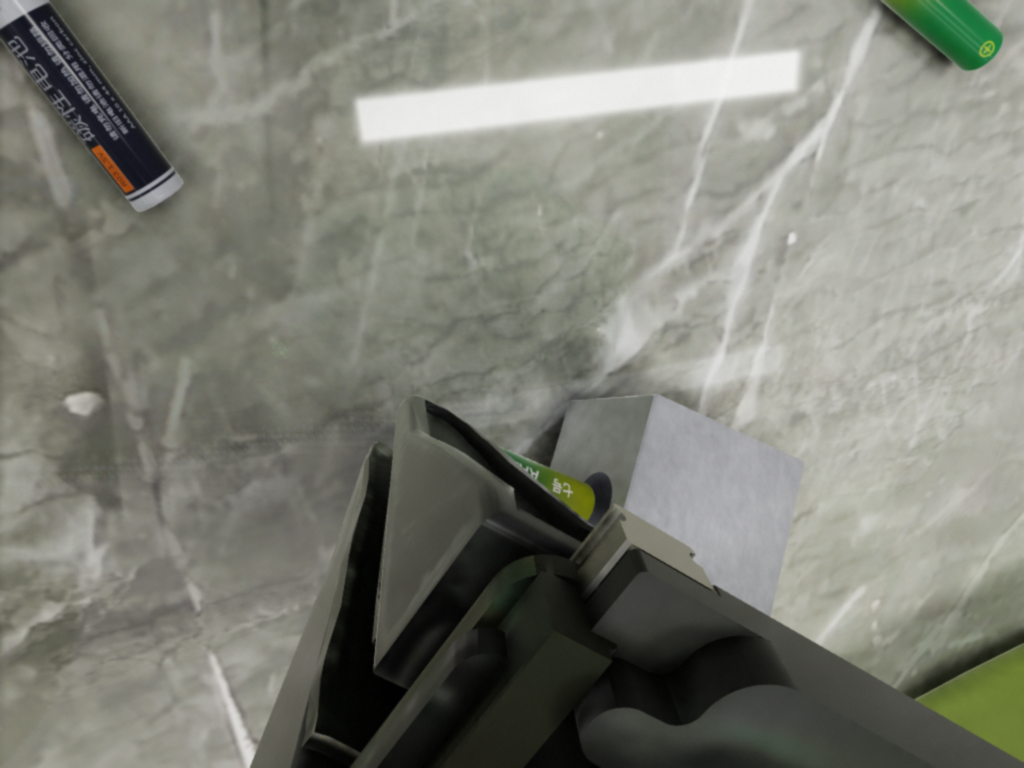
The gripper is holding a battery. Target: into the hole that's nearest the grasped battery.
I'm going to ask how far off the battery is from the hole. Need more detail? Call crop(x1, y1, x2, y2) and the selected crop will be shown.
crop(520, 440, 660, 580)
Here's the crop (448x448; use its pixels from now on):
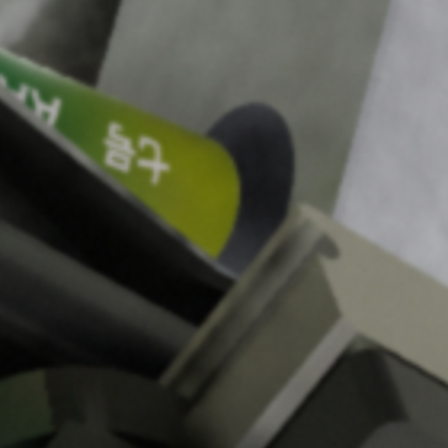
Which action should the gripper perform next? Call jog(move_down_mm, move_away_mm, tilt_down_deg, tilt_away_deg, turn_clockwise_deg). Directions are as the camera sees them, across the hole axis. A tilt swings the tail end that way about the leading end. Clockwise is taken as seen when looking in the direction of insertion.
jog(-1.8, 0.0, 1, 8, 0)
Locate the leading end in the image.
[190, 212]
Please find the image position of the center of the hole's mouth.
[231, 198]
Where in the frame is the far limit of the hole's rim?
[181, 180]
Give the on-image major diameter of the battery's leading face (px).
152 px
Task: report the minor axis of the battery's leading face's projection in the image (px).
98 px
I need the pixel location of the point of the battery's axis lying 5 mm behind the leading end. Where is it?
[136, 190]
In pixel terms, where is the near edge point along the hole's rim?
[284, 217]
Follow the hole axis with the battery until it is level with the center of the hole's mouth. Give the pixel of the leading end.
[221, 223]
